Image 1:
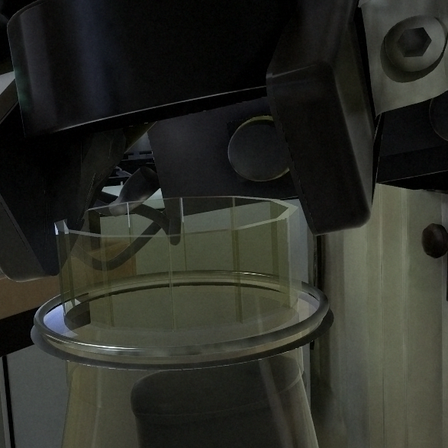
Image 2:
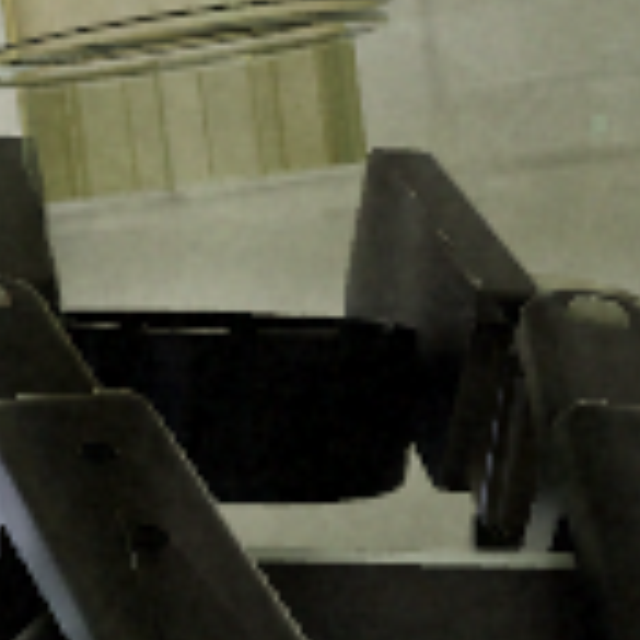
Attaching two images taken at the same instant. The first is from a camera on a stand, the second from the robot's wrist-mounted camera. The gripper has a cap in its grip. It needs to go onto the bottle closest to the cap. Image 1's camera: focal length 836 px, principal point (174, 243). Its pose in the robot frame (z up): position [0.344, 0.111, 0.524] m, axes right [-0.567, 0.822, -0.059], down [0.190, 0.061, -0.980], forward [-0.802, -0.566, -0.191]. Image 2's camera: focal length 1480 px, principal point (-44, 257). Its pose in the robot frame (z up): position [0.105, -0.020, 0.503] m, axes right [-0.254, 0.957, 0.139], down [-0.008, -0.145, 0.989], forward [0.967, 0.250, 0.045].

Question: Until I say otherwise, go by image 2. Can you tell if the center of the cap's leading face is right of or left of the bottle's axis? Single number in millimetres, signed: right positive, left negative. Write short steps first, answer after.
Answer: Leading end at (214, 318), bottle at (193, 184)
Gap along the axis ≈ 14.2 mm
Pushed straight on, it lands at (196, 183)
Its miss has a component of 3.2 px right
Scale that way ≈ 9.78 px/mm
Offset = 3.2 / 9.78 = 0.3 mm
=> 0.3
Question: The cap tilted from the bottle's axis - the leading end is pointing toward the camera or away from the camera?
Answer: Away
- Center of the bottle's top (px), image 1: (174, 213)
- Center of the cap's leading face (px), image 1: (171, 113)
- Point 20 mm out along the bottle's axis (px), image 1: (166, 70)
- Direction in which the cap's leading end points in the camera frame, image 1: [0.21, 0.97, 0.11]
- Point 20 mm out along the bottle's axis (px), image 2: (218, 374)
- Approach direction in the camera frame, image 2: [-0.14, -0.99, -0.04]
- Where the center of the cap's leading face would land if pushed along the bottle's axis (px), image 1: (177, 213)
